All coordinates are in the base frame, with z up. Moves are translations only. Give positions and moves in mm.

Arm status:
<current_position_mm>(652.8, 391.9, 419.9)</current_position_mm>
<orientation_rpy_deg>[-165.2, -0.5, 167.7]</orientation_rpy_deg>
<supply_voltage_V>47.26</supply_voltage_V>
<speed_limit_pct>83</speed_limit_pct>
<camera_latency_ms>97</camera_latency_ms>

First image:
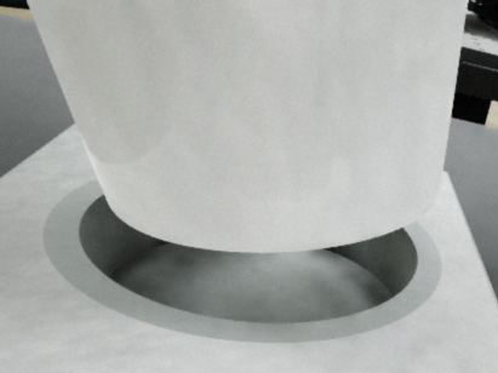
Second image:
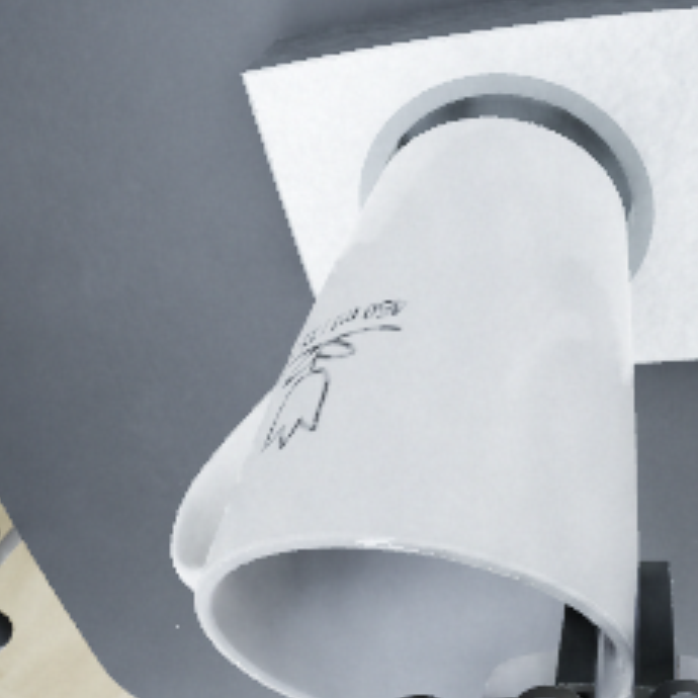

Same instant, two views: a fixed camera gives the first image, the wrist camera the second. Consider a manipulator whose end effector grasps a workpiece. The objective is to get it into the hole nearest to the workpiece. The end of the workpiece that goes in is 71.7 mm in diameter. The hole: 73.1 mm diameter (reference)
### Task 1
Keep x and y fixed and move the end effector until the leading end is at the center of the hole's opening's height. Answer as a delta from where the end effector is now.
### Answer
(0.0, 0.0, -12.1)
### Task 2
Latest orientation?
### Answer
[-165.2, -0.5, 167.7]
